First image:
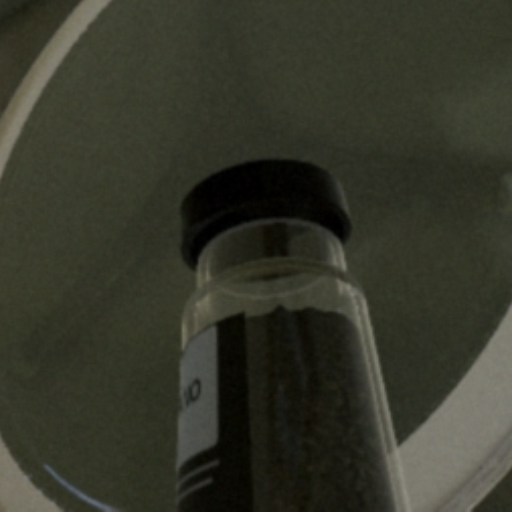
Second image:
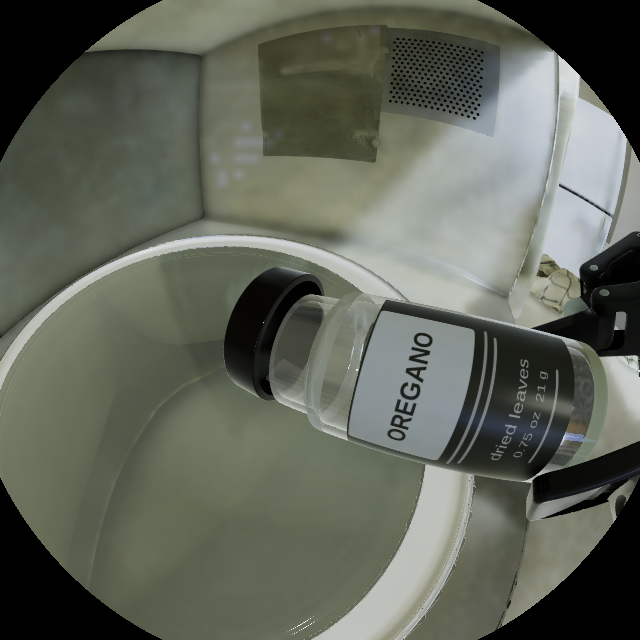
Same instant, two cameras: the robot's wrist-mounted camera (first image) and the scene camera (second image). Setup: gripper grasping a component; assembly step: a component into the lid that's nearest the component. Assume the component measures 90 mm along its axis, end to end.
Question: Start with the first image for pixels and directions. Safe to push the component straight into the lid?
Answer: No. Swing the component's back end 3.2° right and 6.3° to the far side, pivoting on its leading end. Move the component 0.24 cm to the near side. Then guide it straight in.
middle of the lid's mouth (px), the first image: (268, 244)
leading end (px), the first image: (271, 262)
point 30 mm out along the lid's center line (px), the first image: (286, 360)
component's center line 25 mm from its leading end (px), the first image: (279, 355)
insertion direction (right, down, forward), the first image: [-0.20, -0.77, 0.60]
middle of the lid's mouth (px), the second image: (295, 340)
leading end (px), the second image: (303, 350)
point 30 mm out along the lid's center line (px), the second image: (381, 372)
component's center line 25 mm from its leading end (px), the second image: (377, 371)
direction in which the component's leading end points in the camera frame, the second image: [-0.89, -0.20, 0.41]
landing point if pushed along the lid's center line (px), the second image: (293, 346)
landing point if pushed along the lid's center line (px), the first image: (269, 248)
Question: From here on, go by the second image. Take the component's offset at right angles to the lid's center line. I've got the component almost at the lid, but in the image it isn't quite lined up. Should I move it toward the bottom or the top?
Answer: top
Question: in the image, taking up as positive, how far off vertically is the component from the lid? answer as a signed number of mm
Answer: -2.3 mm
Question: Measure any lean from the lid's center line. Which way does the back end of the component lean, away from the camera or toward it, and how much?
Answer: Toward the camera, 5.1 degrees.
